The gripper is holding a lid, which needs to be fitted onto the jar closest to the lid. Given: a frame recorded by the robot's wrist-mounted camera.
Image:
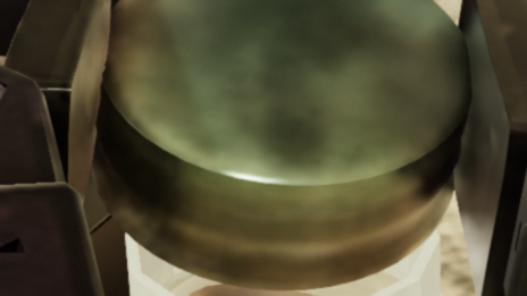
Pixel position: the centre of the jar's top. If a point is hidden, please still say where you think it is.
[279, 235]
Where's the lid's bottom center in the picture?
[274, 150]
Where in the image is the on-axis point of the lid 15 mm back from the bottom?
[284, 53]
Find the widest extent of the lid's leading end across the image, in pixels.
366 px
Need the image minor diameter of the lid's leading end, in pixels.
251 px
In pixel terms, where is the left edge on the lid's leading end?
[87, 142]
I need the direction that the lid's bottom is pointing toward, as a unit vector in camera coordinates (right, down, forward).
[-0.07, 0.82, 0.56]
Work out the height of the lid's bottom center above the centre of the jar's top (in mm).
11.7 mm
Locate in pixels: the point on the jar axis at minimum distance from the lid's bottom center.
[275, 150]
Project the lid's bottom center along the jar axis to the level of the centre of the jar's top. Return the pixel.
[278, 235]
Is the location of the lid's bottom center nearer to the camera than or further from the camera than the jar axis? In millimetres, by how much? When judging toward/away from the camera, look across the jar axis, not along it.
0.0 mm
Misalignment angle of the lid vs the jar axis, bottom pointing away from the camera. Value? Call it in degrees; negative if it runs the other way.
17
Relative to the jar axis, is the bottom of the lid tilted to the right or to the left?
left
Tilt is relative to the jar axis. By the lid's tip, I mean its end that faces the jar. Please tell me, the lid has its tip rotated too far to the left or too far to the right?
Too far to the left.
